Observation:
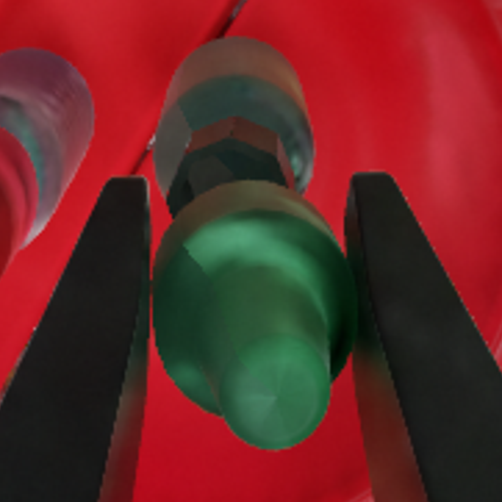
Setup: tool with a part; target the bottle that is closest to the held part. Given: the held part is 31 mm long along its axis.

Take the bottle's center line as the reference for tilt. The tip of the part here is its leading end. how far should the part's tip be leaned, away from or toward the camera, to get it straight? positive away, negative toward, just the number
-5°
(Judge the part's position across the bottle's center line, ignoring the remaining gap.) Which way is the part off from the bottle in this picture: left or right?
right
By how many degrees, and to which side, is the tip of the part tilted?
3° to the left
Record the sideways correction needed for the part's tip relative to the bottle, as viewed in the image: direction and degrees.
Right, 3°
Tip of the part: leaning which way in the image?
Left
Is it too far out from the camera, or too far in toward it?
Too far out from the camera, 1.3 mm.
